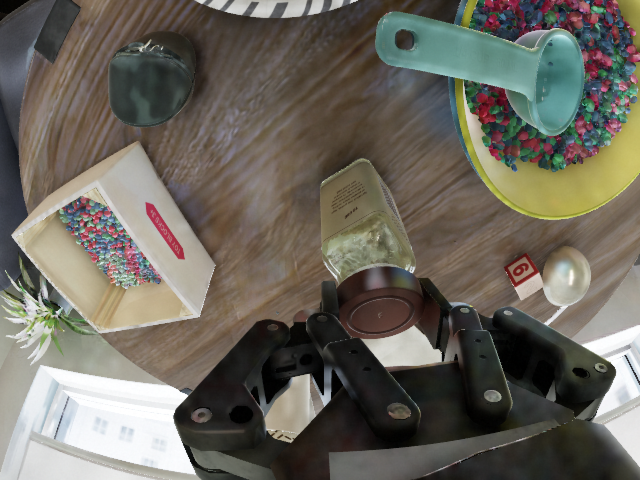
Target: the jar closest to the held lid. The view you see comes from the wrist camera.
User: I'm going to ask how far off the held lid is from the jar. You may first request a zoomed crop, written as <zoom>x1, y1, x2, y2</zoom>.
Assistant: <zoom>290, 220, 440, 370</zoom>
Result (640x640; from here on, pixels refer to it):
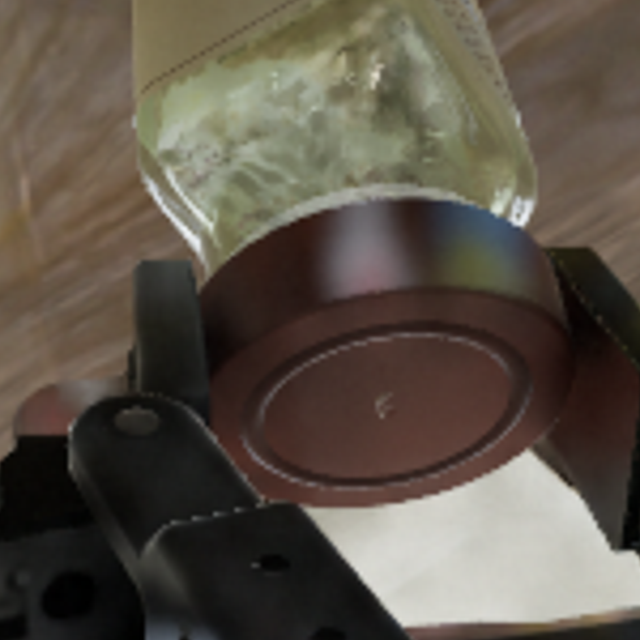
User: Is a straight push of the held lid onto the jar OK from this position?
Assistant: No. Tilt the held lid's back end 4.7° nearer to the camera, pivoting on its leading end. Then push it straight on.
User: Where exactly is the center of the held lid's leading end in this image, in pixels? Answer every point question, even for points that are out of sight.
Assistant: [371, 325]
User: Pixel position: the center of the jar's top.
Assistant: [368, 302]
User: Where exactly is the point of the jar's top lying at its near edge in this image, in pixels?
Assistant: [347, 188]
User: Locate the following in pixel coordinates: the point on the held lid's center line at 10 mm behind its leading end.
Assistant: [384, 394]
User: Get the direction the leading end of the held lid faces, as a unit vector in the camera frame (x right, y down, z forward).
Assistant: [-0.03, -0.68, 0.73]
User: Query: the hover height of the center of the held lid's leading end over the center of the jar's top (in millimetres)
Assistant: 3.8
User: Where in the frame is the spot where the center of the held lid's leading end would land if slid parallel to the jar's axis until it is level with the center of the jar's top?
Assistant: [367, 301]
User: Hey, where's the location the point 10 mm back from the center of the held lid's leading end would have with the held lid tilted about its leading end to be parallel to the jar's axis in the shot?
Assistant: [383, 390]
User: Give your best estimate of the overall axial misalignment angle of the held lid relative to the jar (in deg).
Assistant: 4.7
